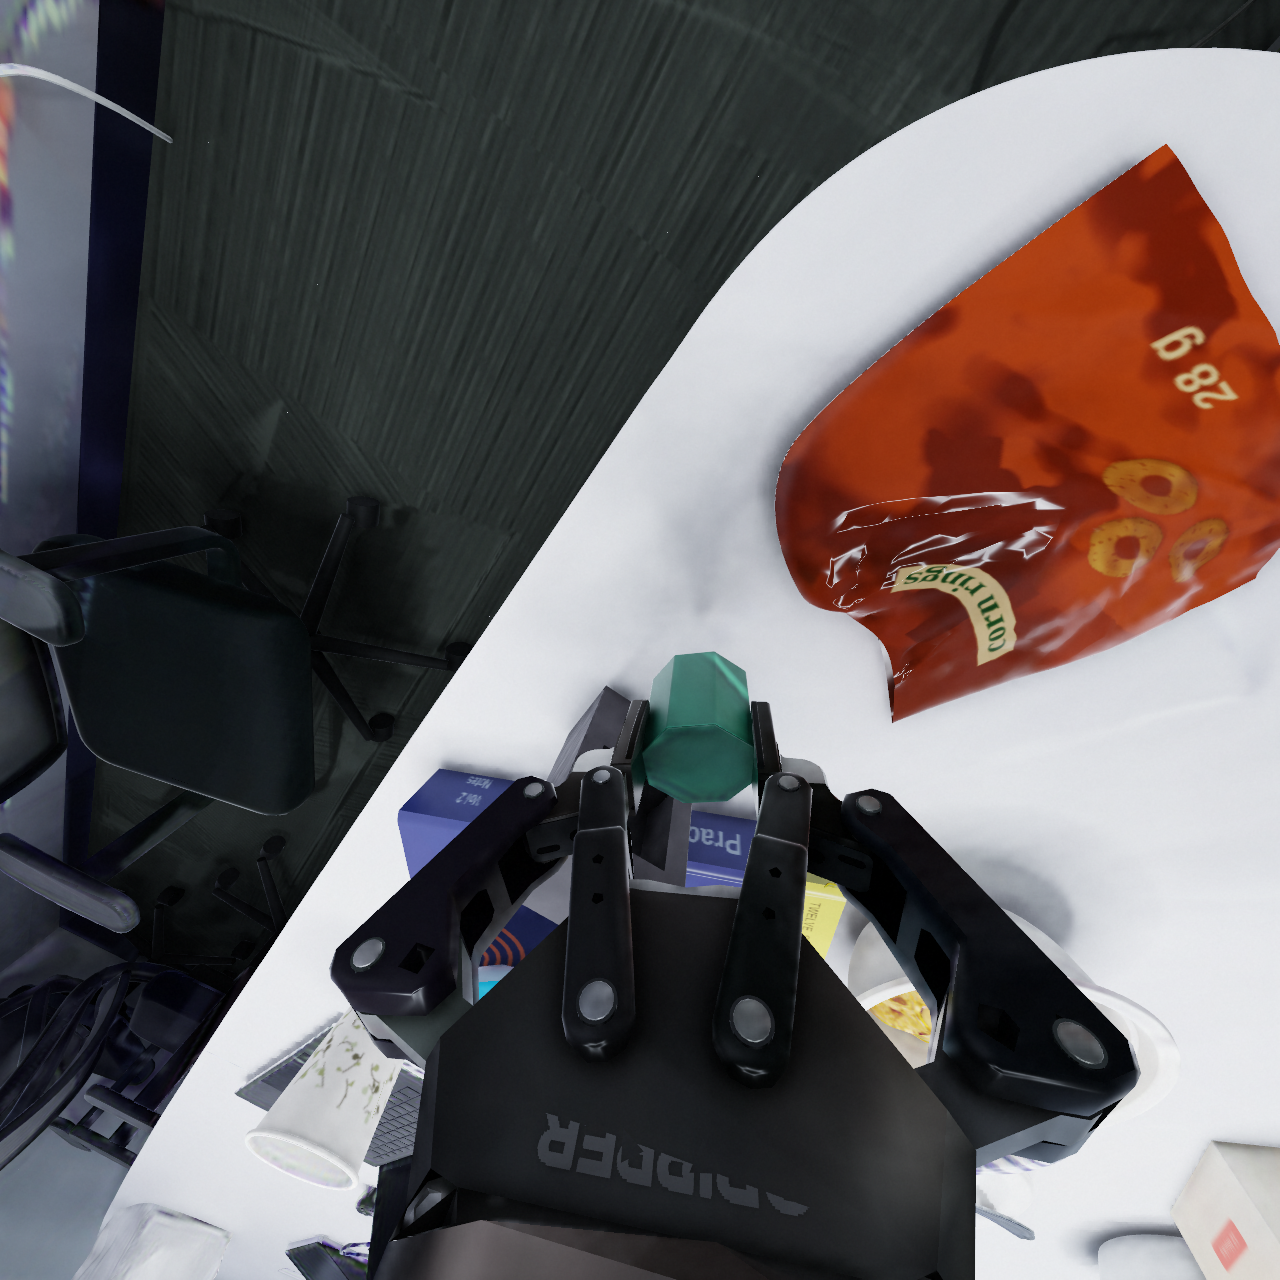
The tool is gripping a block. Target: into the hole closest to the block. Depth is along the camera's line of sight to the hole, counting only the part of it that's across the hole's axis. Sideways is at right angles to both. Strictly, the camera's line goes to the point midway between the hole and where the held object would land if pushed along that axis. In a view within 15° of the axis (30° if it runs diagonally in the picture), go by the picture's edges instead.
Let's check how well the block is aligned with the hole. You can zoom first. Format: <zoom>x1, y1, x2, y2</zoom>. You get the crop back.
<zoom>490, 560, 800, 870</zoom>
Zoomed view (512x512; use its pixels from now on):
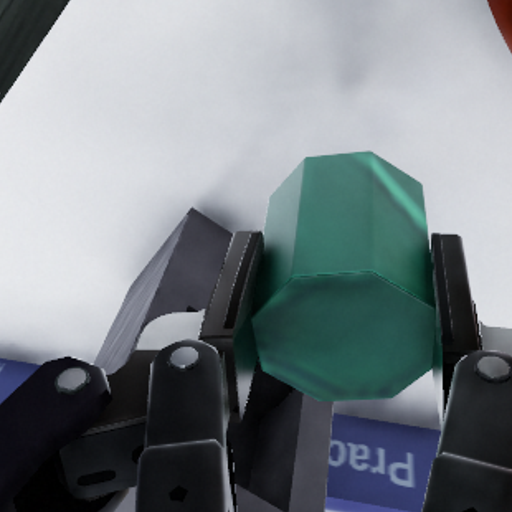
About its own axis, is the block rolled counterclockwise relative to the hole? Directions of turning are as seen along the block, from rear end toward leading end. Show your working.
Across its leading end, its midline runs from [266, 298] to [328, 333]
Matched to the hole, that would run from [266, 295] to [328, 336]
So it's rolled about 6° counterclockwise
So: yes
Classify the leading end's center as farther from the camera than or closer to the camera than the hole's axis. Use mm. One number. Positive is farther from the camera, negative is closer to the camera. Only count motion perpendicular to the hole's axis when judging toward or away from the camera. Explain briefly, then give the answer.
Leading end at [297, 316], hole at [233, 401]
Gap along the axis ≈ 32.2 mm
Pushed straight in, it lands at [225, 391]
Its miss has a component of 0.3 px farther from the camera
Scale that way ≈ 2.71 px/mm
Offset = 0.3 / 2.71 = 0.1 mm
So: 0.1
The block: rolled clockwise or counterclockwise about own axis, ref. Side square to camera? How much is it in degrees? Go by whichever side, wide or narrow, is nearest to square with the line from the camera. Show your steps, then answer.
Across its leading end, its midline runs from [266, 298] to [328, 333]
Square to the camera, that would run from [272, 287] to [323, 346]
So it's rolled about 30° counterclockwise
So: counterclockwise, 30°
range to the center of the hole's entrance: 20.6 cm
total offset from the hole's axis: 3.2 mm
